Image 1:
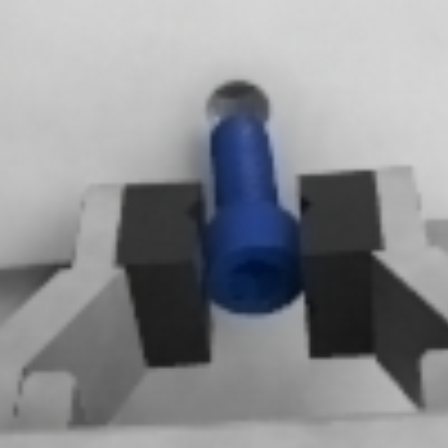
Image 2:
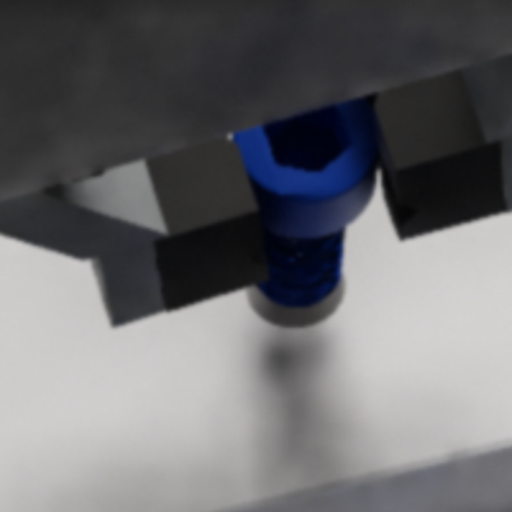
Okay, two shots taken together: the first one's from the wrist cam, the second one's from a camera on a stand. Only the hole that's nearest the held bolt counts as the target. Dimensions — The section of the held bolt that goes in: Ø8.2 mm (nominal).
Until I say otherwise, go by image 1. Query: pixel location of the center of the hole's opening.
(237, 111)

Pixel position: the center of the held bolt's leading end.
(239, 137)

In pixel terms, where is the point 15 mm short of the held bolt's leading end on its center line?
(248, 210)

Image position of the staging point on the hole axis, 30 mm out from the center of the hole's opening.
(251, 220)

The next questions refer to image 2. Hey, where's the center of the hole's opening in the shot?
(295, 286)

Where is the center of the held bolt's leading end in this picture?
(296, 269)

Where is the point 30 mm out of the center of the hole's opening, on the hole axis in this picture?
(286, 85)

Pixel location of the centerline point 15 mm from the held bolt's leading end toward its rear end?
(301, 198)

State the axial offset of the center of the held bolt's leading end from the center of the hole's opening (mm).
4.9

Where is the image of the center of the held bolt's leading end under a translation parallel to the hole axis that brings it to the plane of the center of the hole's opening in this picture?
(298, 300)

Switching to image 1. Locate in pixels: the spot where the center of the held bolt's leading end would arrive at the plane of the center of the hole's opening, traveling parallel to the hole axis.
(237, 121)

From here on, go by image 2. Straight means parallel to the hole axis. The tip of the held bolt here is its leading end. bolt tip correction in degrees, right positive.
3

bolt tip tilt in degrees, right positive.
-3

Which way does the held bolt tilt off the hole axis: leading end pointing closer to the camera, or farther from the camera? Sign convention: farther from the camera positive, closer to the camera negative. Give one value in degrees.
12

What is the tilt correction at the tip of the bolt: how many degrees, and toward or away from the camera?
12° toward the camera

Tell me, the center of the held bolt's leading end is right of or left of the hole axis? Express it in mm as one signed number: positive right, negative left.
0.2

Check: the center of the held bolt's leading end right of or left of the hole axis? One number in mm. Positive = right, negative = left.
0.2

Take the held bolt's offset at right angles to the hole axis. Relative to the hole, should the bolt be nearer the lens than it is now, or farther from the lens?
Farther

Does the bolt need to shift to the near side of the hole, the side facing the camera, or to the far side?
far

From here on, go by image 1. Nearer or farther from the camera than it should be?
farther

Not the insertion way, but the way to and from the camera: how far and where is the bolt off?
1.6 mm too far from the camera
